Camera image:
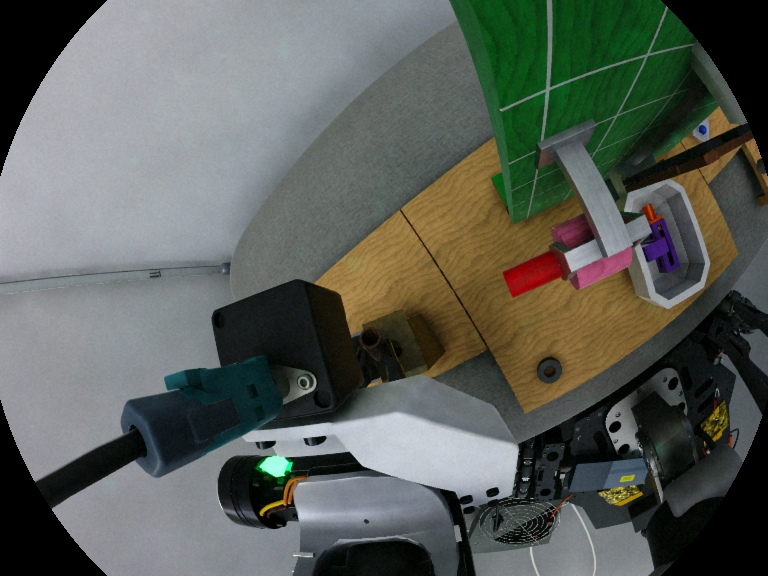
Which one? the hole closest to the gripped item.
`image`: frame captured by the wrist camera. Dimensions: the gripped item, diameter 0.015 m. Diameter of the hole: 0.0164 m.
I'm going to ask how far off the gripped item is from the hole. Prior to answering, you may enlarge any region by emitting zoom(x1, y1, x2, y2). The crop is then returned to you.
zoom(340, 290, 440, 390)
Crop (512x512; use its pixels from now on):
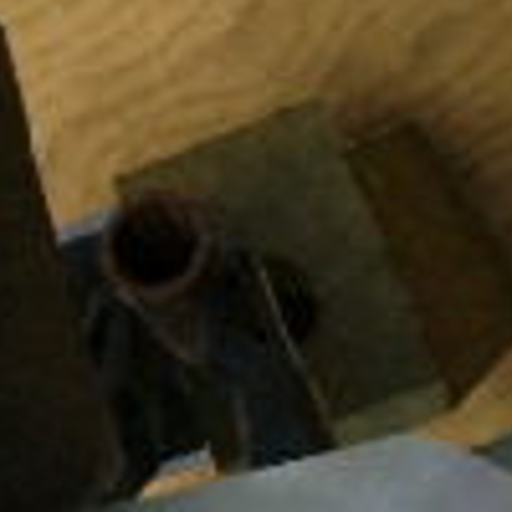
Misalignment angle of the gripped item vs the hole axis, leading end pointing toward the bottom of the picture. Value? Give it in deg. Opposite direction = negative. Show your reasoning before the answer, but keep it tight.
Leading end at (211, 317)
30 mm back along its center line: (153, 242)
If it were straight, that would be at (164, 251)
The difference has a component of 9.4 px toward the top of the picture
At about 7.42 px/mm, that's 9.4 / 7.42 = 1.3 mm
Its rear end leans asin(1.3 / 30) = 2° that way, so its leading end points toward the bottom of the picture
So: 2
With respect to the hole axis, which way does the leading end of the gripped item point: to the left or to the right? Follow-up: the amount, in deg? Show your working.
Leading end at (211, 317)
30 mm back along its center line: (153, 242)
If it were straight, that would be at (164, 251)
The difference has a component of 11.4 px to the left
At about 7.7 px/mm, that's 11.4 / 7.7 = 1.5 mm
Its rear end leans asin(1.5 / 30) = 3° that way, so its leading end points to the right
So: right, 3 deg
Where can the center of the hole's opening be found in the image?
(264, 307)
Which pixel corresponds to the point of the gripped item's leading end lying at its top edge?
(212, 269)
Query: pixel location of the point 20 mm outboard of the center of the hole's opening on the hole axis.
(240, 264)
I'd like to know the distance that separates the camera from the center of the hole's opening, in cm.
20.8 cm
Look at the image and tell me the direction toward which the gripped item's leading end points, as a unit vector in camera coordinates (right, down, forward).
[0.24, 0.52, 0.82]
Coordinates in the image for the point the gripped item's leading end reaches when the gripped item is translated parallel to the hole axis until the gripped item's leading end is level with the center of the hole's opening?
(214, 321)
